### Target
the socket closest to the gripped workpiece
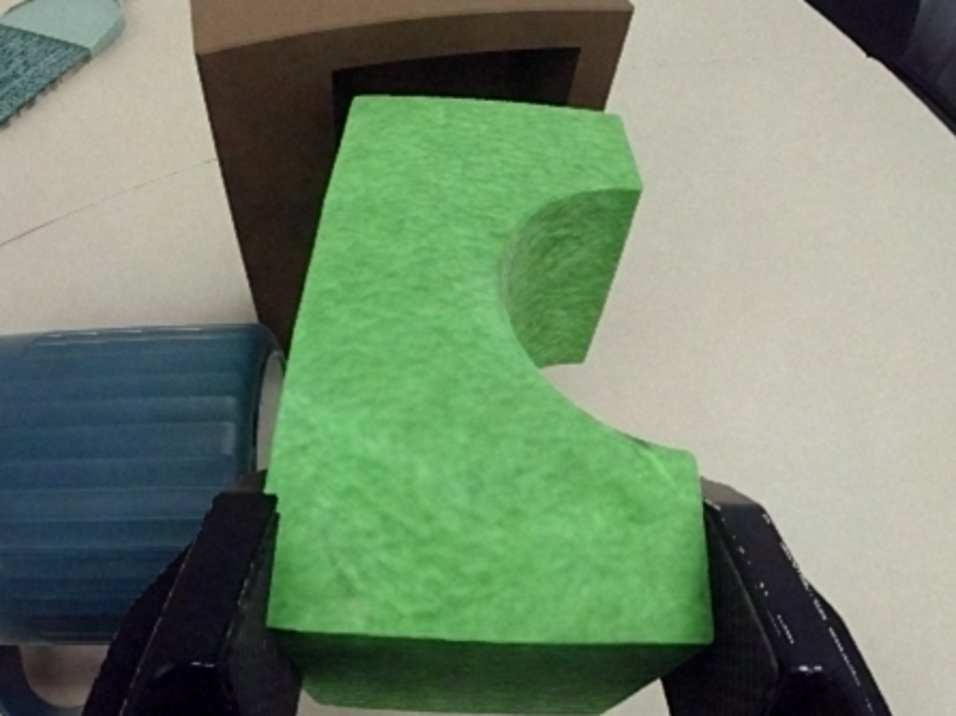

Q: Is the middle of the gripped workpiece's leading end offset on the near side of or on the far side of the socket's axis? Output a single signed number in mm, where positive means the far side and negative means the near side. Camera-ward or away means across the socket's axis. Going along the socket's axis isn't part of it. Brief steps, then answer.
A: Leading end at (479, 198), socket at (453, 146)
Gap along the axis ≈ 17.2 mm
Pushed straight in, it lands at (454, 148)
Its miss has a component of 2.2 px to the far side
Scale that way ≈ 3.15 px/mm
Offset = 2.2 / 3.15 = 0.7 mm
So: +0.7
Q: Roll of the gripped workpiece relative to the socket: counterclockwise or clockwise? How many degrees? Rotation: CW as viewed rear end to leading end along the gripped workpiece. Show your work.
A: Across its leading end, its midline runs from (359, 192) to (597, 208)
Matched to the socket, that would run from (359, 191) to (597, 209)
So it's rolled about 1° counterclockwise
So: counterclockwise, 1°
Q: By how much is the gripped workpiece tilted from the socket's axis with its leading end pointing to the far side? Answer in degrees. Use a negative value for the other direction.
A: +13
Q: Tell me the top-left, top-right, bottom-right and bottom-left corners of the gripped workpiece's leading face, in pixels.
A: (354, 94), (621, 113), (576, 286), (364, 274)
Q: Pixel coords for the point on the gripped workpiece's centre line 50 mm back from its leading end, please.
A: (476, 388)
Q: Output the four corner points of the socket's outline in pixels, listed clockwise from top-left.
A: (331, 70), (581, 46), (541, 207), (342, 242)
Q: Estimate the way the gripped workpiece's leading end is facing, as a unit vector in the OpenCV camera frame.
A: [0.02, -0.88, 0.47]
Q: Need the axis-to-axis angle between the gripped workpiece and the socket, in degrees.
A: 21°
